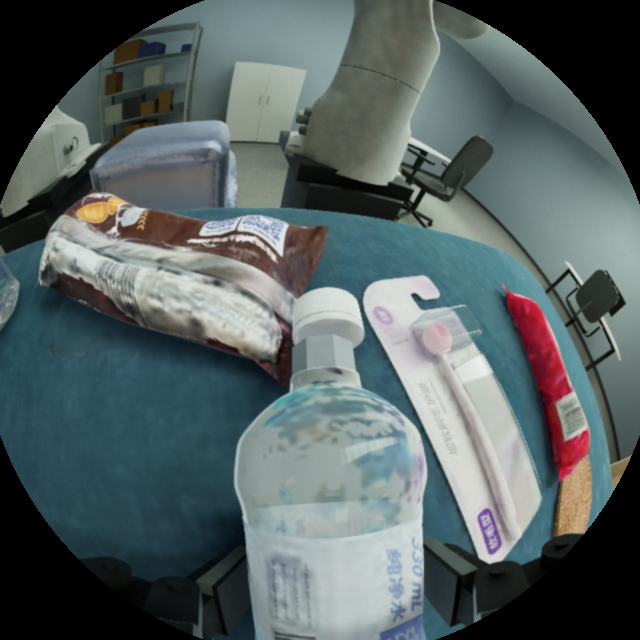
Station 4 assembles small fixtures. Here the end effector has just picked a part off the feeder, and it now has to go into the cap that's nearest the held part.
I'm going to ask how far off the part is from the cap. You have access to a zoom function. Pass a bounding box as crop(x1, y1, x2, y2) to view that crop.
crop(170, 270, 460, 560)
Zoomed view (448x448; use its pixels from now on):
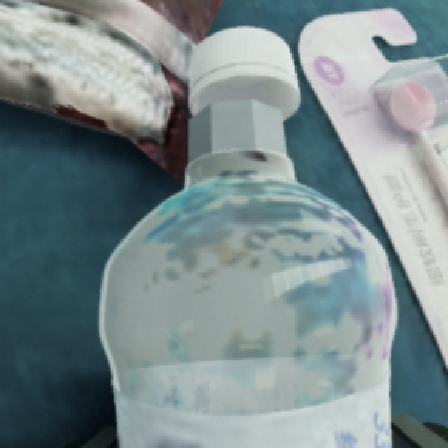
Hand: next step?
Shift the part 2.6 mm right and 1.7 mm away from the camera. Then push it straight in.
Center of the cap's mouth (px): (245, 107)
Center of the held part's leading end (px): (236, 124)
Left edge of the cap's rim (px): (194, 111)
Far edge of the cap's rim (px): (246, 130)
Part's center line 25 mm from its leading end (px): (242, 218)
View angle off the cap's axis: 60 degrees
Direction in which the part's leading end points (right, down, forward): [-0.05, -0.81, 0.59]
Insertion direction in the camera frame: [-0.06, -0.81, 0.58]
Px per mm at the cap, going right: 3.7
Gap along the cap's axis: 5.8 mm
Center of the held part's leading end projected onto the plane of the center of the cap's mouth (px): (235, 105)
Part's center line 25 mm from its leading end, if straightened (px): (243, 218)
